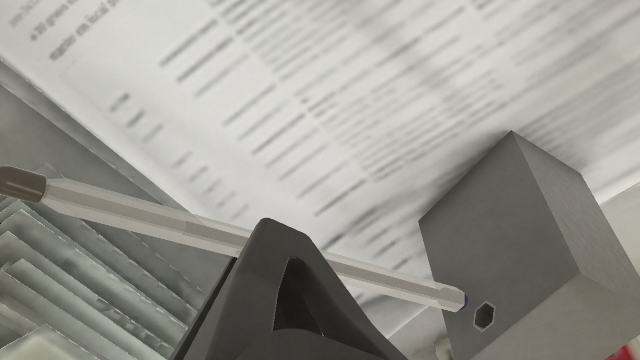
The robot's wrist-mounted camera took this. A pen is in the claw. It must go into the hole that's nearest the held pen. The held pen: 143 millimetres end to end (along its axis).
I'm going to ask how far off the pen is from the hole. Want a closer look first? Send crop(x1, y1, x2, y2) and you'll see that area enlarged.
crop(370, 200, 530, 360)
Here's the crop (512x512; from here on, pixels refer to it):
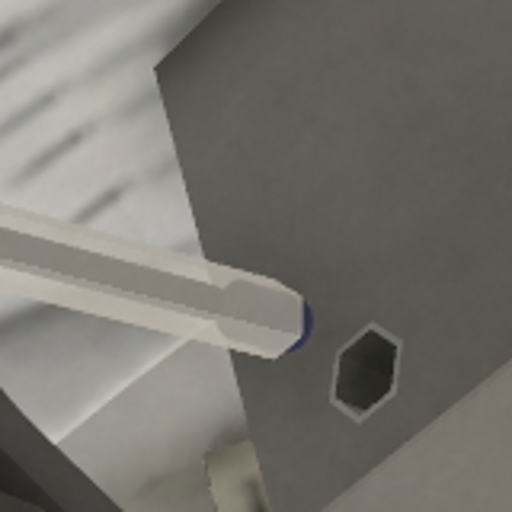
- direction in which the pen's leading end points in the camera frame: [0.78, 0.27, 0.57]
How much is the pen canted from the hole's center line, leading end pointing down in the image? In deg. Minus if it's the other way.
-7
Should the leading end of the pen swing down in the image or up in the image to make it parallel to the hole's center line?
down
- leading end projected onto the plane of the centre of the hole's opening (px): (359, 355)
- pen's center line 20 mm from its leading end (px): (147, 285)
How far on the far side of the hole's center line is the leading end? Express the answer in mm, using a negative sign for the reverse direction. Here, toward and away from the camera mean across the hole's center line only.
+2
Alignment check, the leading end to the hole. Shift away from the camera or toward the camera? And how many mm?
2 mm toward
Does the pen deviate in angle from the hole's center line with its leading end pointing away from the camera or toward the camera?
away
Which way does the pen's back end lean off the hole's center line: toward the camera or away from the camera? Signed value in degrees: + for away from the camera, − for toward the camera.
-10
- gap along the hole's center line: 9 mm
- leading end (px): (291, 323)
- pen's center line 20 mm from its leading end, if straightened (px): (135, 250)
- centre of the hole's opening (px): (365, 372)
